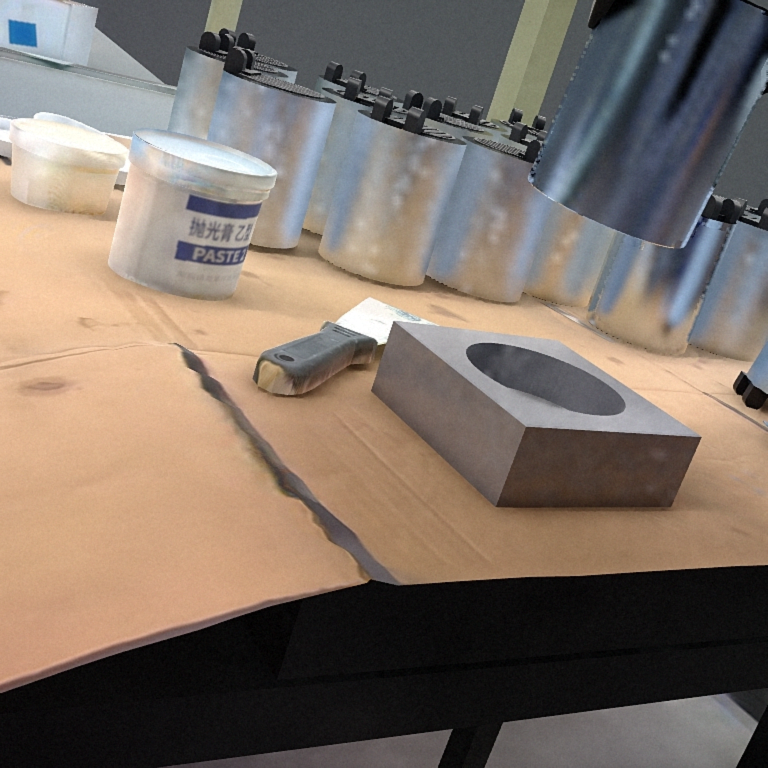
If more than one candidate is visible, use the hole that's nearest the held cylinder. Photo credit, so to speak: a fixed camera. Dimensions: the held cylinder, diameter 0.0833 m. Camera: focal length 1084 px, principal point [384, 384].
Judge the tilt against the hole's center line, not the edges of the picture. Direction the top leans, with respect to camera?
Toward the camera.
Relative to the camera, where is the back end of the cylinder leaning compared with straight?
Toward the camera
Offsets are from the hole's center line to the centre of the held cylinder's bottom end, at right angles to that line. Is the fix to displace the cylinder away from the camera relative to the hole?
No
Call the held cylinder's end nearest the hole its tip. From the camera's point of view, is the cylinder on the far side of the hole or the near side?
The far side
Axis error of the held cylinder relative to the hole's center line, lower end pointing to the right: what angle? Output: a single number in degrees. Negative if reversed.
-4
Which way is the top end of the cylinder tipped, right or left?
It's tipped right.
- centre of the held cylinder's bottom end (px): [605, 210]
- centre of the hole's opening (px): [545, 377]
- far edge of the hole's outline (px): [553, 357]
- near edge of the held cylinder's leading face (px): [600, 224]
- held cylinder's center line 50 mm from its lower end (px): [651, 113]
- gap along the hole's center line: 85.6 mm
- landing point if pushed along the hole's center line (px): [546, 368]
